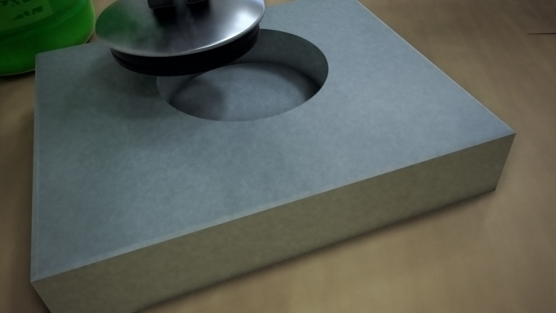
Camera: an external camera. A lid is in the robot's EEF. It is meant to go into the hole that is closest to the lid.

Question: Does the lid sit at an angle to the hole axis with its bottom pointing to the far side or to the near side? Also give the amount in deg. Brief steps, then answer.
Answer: Bottom at (186, 37)
10 mm back along its center line: (180, 7)
If it were straight, that would be at (180, 7)
The difference has a component of 0.2 px to the far side
At about 1.42 px/mm, that's 0.2 / 1.42 = 0.1 mm
Its tail end leans asin(0.1 / 10) = 1° that way, so its bottom points to the near side
So: 1° to the near side

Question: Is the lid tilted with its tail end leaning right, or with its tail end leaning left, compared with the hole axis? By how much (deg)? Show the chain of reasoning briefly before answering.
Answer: Bottom at (186, 37)
10 mm back along its center line: (180, 7)
If it were straight, that would be at (180, 7)
The difference has a component of 0.4 px left
At about 3.39 px/mm, that's 0.4 / 3.39 = 0.1 mm
Its tail end leans asin(0.1 / 10) = 1° that way, so its bottom points right
So: 1° left

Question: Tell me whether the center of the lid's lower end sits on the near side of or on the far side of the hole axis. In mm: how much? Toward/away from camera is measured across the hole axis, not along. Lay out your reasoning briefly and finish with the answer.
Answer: Bottom at (186, 37), hole at (242, 68)
Gap along the axis ≈ 9.5 mm
Pushed straight in, it lands at (191, 64)
Its miss has a component of 11.1 px to the far side
Scale that way ≈ 1.62 px/mm
Offset = 11.1 / 1.62 = 6.9 mm
So: 6.9 mm to the far side

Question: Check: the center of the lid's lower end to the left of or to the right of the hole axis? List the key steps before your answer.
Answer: Bottom at (186, 37), hole at (242, 68)
Gap along the axis ≈ 9.5 mm
Pushed straight in, it lands at (191, 64)
Its miss has a component of 49.8 px left
Scale that way ≈ 3.12 px/mm
Offset = 49.8 / 3.12 = 16.0 mm
So: Left

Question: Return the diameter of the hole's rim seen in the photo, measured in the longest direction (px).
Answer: 172

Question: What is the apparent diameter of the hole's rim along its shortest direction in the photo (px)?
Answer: 91

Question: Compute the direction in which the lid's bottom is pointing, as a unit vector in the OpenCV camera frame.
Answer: [0.06, 0.75, 0.66]

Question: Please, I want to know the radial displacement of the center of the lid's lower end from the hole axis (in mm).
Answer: 17.4
